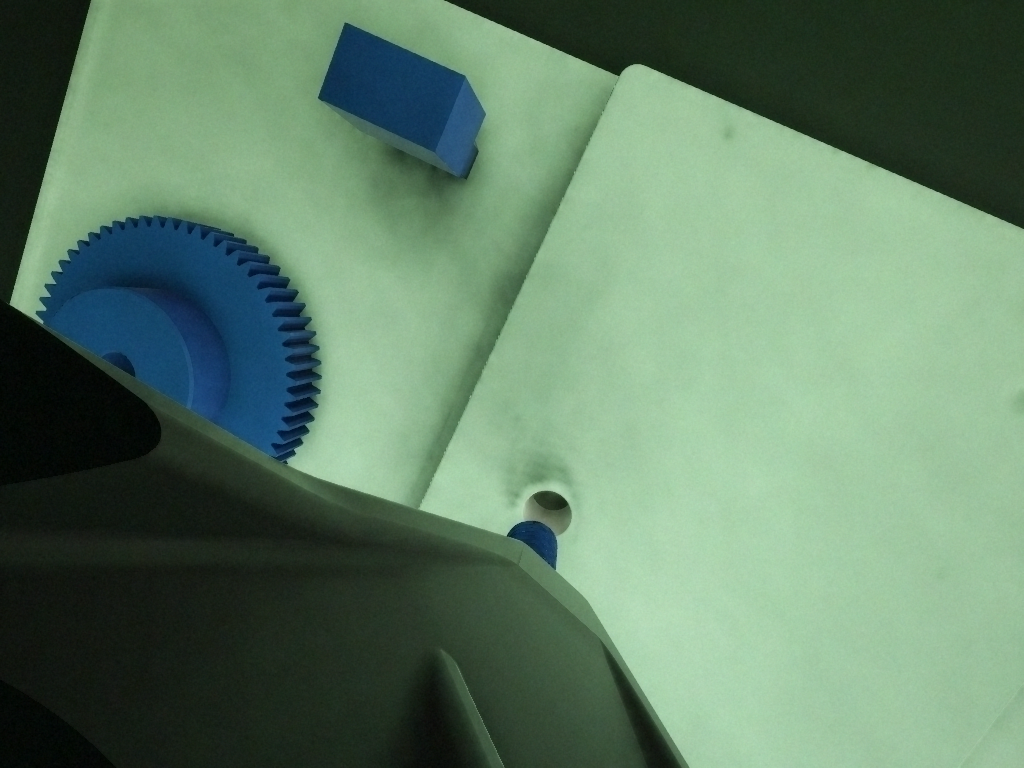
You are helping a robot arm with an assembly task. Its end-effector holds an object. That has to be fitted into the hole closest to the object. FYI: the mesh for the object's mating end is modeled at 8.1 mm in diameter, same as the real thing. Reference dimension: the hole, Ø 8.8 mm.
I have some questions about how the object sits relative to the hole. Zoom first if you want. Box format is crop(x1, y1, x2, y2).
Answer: crop(450, 440, 620, 610)
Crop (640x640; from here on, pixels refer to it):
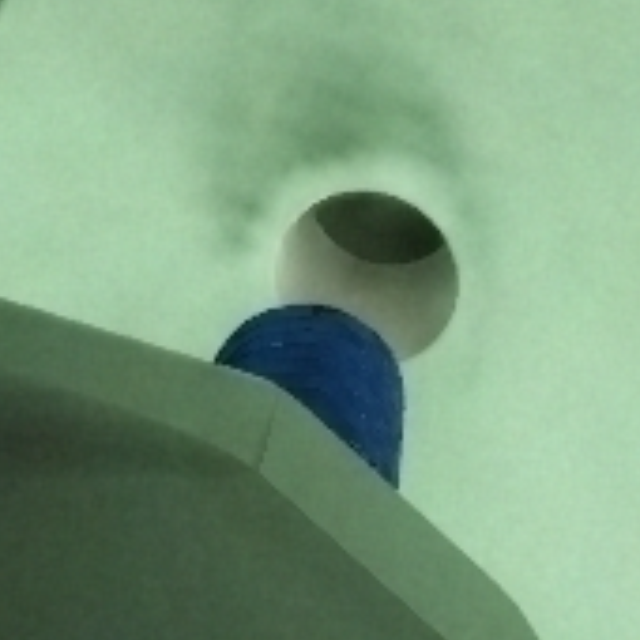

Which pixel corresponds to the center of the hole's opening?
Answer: (365, 280)

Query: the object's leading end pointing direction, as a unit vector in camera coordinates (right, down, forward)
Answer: [0.12, -0.14, 0.98]

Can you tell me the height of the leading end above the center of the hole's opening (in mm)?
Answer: 15.8 mm

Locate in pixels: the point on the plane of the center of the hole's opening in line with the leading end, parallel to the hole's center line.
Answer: (344, 254)

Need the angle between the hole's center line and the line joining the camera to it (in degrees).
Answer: 22°

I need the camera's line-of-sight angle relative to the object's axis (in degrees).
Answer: 26°

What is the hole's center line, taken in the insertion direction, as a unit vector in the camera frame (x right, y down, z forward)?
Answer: [0.16, -0.13, 0.98]

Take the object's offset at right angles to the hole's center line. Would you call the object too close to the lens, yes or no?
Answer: Yes

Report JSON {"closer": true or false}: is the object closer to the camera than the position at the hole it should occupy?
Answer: {"closer": true}

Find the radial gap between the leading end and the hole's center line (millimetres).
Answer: 1.6 mm
